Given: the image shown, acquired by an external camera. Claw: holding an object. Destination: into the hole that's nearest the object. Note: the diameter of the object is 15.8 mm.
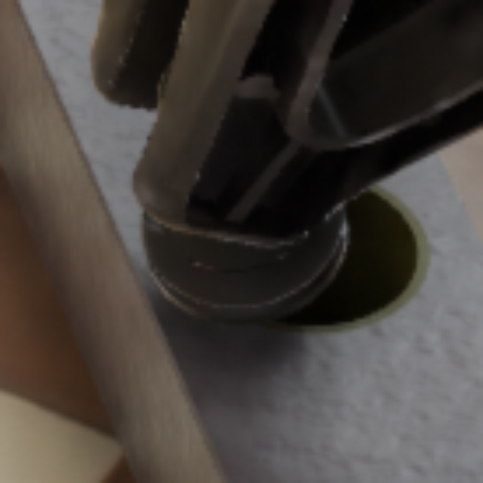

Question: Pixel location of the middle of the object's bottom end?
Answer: (248,242)

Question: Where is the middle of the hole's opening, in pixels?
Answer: (306,248)

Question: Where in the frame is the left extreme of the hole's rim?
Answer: (193,238)

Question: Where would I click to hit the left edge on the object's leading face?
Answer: (147,242)

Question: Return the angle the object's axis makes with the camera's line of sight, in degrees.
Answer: 34 degrees

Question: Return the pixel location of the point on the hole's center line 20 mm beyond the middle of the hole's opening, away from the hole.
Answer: (323,57)

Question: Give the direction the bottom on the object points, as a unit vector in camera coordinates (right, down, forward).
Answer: [0.11, 0.54, 0.83]

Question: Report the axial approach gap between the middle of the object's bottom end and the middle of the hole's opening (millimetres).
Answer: 4.9 mm

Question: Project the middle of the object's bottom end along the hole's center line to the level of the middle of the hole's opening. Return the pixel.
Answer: (244,288)

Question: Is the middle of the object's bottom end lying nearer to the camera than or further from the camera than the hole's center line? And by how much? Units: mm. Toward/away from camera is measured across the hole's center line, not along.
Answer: nearer, 5.2 mm

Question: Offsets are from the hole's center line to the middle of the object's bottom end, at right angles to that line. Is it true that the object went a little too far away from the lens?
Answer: No

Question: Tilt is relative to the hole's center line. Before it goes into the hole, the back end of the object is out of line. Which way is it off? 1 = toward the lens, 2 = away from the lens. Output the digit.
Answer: 1
